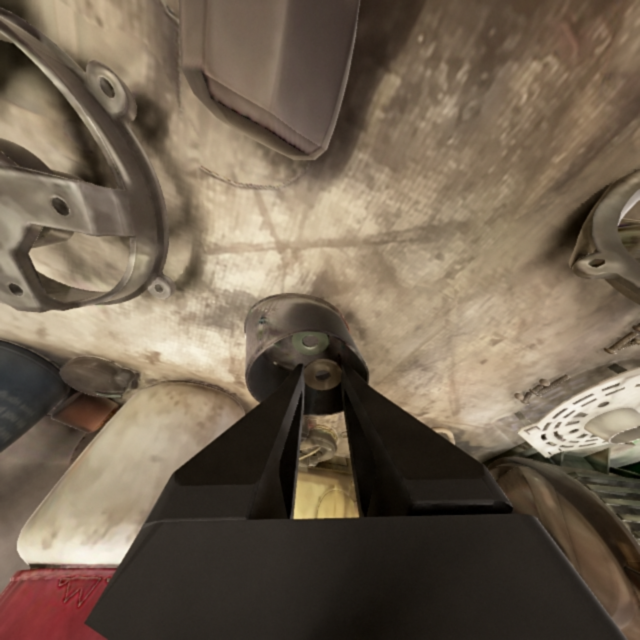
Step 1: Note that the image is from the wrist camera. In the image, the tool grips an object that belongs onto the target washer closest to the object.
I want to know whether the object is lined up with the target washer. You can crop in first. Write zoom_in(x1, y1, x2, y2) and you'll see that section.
zoom_in(270, 290, 390, 410)
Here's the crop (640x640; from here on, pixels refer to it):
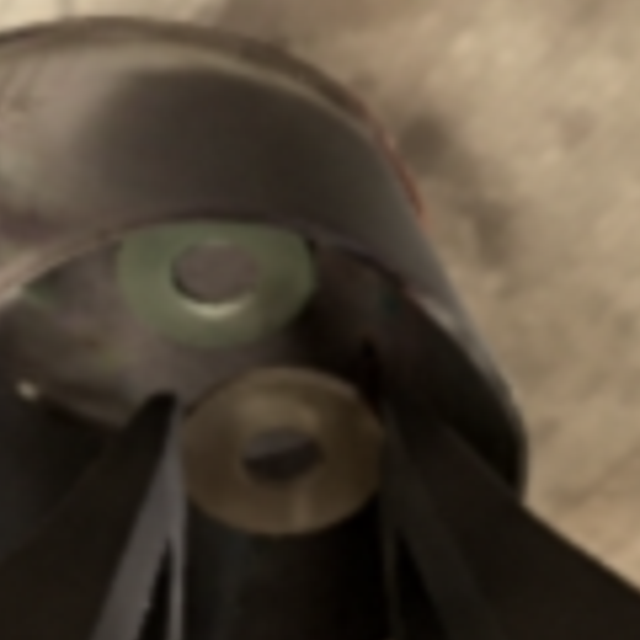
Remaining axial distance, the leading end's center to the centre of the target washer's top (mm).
26.4 mm
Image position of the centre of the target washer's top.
[217, 276]
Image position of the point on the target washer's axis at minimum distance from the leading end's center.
[211, 436]
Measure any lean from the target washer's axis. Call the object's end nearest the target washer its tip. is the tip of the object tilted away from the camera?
yes
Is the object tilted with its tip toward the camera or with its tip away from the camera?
It's tilted 6° with its tip away from the camera.
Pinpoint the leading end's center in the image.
[280, 447]
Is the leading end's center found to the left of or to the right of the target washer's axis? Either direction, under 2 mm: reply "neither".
Right
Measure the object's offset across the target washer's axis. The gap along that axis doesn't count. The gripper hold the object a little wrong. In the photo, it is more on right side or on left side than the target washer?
Right side
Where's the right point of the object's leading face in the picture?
[386, 447]
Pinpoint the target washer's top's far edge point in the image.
[218, 348]
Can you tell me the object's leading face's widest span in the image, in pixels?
211
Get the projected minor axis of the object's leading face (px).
155
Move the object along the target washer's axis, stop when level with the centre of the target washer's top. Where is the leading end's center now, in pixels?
[275, 287]
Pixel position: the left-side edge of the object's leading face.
[174, 447]
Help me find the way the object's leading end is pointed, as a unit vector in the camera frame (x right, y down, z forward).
[-0.02, -0.49, 0.87]
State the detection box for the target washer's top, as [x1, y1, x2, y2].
[116, 196, 317, 347]
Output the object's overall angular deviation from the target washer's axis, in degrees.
6
